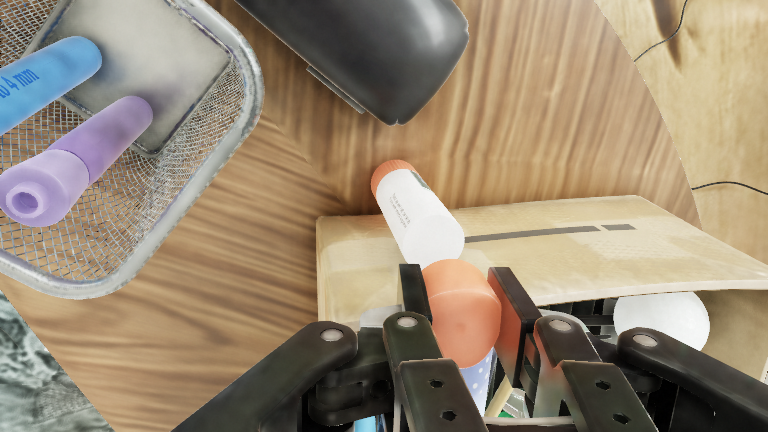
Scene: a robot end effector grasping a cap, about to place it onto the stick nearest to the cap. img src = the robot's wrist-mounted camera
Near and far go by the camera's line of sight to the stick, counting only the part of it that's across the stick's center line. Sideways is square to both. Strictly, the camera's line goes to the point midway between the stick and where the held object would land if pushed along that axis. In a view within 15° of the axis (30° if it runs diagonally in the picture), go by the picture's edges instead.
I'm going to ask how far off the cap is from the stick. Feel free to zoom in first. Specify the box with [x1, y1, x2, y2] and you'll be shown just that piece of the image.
[290, 170, 510, 390]
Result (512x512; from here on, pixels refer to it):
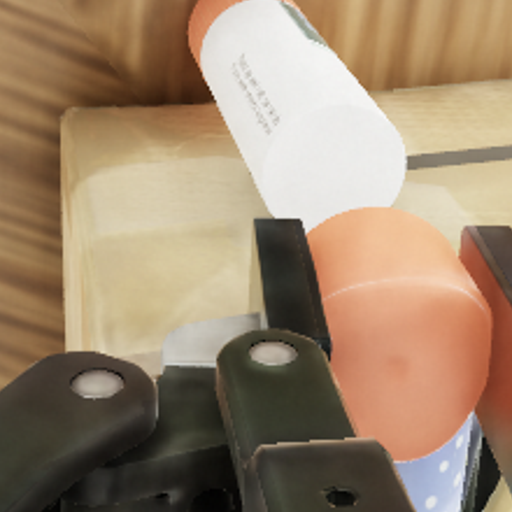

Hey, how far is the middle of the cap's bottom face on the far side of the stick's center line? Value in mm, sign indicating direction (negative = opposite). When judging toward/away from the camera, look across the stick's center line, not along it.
1.6

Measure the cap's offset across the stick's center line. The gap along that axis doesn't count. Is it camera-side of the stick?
No.

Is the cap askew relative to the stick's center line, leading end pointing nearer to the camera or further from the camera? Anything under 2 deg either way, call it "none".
Further

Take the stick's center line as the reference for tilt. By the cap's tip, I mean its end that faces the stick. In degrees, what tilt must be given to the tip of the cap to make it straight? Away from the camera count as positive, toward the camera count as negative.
-13°

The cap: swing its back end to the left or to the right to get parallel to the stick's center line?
Right

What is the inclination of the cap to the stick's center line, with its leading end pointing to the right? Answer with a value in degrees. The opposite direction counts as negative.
4

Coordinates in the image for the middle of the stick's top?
(334, 173)

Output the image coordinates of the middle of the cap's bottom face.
(371, 294)

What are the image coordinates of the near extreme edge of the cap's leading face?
(326, 217)

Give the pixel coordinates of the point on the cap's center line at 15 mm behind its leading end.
(386, 336)

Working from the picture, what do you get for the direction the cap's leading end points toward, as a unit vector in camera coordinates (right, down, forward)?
[-0.01, -0.23, 0.97]

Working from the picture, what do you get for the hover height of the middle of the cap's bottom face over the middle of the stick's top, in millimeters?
33.5 mm

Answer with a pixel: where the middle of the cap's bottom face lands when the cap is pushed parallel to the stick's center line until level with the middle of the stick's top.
(314, 194)

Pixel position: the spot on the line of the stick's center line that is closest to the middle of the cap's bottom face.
(395, 270)

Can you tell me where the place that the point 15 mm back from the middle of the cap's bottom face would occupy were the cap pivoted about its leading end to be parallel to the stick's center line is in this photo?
(404, 351)

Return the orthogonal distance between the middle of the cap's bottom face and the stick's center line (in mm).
5.2 mm
